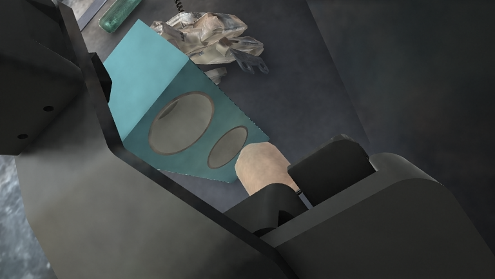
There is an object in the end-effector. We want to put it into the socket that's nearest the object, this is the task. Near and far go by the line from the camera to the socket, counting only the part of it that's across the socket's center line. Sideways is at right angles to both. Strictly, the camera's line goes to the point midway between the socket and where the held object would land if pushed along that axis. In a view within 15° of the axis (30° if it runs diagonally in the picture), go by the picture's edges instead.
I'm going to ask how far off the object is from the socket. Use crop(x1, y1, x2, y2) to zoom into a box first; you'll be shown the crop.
crop(190, 80, 300, 190)
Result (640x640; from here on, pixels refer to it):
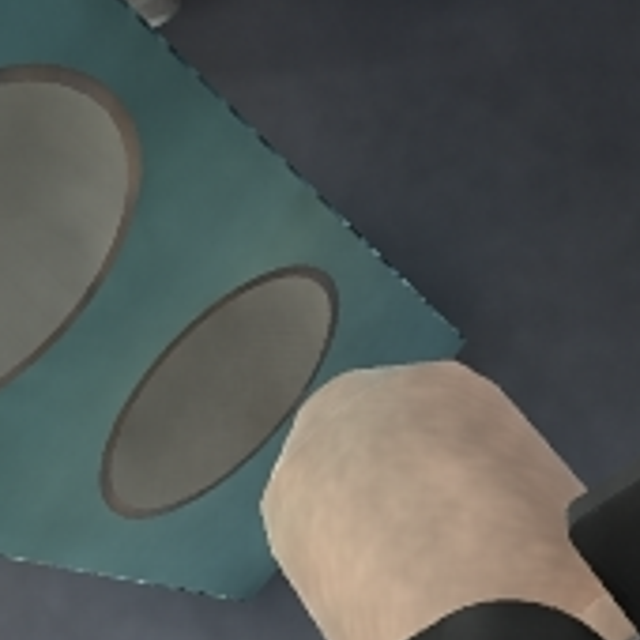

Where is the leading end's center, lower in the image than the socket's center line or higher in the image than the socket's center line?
Higher

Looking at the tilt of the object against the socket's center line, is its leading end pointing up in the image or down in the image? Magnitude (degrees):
Up, 12 deg
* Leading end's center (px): [331, 396]
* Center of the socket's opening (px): [225, 395]
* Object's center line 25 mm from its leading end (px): [464, 576]
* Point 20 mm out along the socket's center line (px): [348, 508]
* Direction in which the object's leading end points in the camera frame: [-0.56, -0.75, 0.35]
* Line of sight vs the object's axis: 71 deg

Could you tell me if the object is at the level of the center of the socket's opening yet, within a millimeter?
No
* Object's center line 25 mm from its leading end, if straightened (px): [497, 542]
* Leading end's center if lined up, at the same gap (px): [283, 448]
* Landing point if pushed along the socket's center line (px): [272, 346]
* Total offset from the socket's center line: 7.9 mm
